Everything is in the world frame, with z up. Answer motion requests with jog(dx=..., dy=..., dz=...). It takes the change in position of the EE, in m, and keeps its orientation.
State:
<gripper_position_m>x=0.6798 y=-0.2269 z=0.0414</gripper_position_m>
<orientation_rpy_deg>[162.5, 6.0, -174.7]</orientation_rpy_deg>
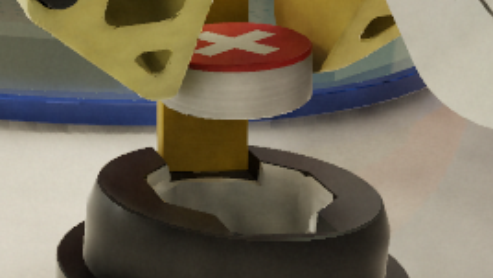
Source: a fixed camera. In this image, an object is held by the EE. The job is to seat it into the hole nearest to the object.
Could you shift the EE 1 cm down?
jog(dx=0.0000, dy=0.0000, dz=-0.0100)
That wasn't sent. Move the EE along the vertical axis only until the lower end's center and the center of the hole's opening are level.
jog(dx=0.0000, dy=0.0000, dz=-0.0129)
